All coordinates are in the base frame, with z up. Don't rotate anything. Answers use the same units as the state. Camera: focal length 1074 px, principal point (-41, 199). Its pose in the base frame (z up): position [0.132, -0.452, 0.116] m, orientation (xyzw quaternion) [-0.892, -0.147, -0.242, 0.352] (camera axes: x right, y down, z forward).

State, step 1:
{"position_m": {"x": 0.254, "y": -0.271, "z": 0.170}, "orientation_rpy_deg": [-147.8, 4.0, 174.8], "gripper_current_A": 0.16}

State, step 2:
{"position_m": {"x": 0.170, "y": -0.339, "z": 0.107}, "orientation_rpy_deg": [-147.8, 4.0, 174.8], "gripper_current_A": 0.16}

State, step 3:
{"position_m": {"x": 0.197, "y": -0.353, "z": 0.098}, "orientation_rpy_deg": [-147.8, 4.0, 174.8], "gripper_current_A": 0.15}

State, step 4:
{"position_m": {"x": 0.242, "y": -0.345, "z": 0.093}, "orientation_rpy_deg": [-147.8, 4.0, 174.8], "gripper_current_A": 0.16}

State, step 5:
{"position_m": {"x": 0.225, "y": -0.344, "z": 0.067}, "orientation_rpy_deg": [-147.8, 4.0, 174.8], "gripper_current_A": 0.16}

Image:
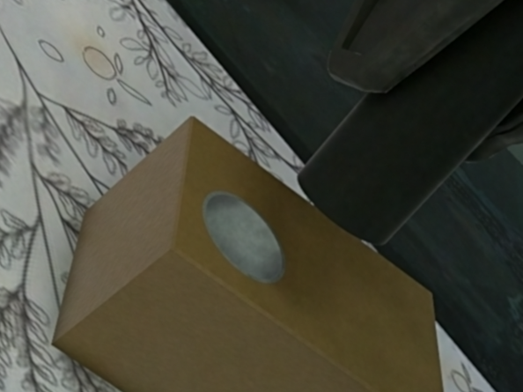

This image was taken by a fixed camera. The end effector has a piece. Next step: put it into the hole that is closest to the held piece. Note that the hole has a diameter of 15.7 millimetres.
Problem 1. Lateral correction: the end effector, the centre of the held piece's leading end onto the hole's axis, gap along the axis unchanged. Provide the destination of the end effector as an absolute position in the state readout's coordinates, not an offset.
{"x": 0.226, "y": -0.335, "z": 0.067}

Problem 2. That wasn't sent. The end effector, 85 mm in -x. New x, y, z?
{"x": 0.140, "y": -0.344, "z": 0.067}
